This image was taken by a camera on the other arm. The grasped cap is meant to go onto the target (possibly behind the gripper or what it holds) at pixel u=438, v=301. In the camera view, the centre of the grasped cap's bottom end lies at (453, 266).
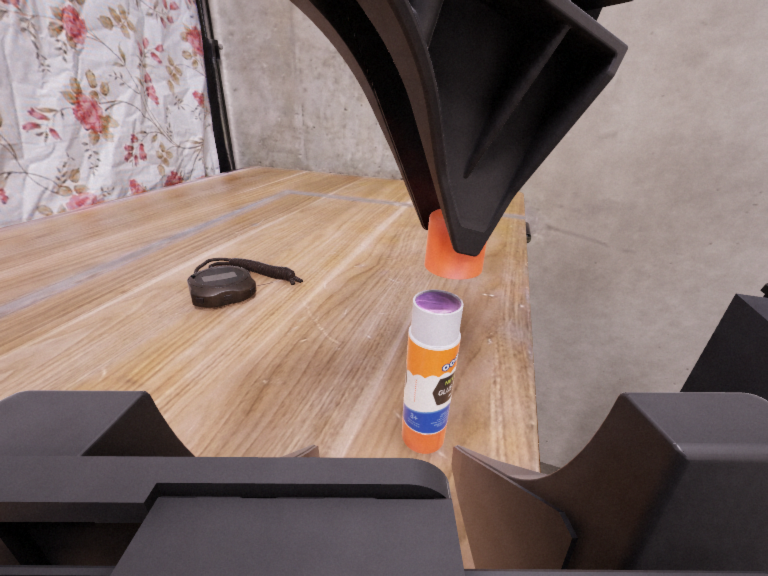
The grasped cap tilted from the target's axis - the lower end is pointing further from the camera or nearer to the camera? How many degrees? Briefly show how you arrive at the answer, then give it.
Lower end at (453, 266)
10 mm back along its center line: (455, 246)
If it were straight, that would be at (455, 246)
The difference has a component of 0.1 px nearer to the camera
At about 0.78 px/mm, that's 0.1 / 0.78 = 0.1 mm
Its tail end leans asin(0.1 / 10) = 1° that way, so its lower end points further from the camera
So: 1 deg further
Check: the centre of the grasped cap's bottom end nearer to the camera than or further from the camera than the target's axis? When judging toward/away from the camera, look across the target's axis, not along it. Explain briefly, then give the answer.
Lower end at (453, 266), target at (438, 301)
Gap along the axis ≈ 17.8 mm
Pushed straight on, it lands at (448, 298)
Its miss has a component of 3.6 px further from the camera
Scale that way ≈ 1.0 px/mm
Offset = 3.6 / 1.0 = 3.6 mm
So: Further
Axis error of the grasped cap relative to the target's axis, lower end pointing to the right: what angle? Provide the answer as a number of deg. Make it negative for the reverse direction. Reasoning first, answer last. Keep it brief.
Lower end at (453, 266)
10 mm back along its center line: (455, 246)
If it were straight, that would be at (455, 246)
The difference has a component of 0.0 px to the right
At about 2.21 px/mm, that's 0.0 / 2.21 = 0.0 mm
Its tail end leans asin(0.0 / 10) = 0° that way
So: 0
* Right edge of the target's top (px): (463, 304)
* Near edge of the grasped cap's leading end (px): (451, 279)
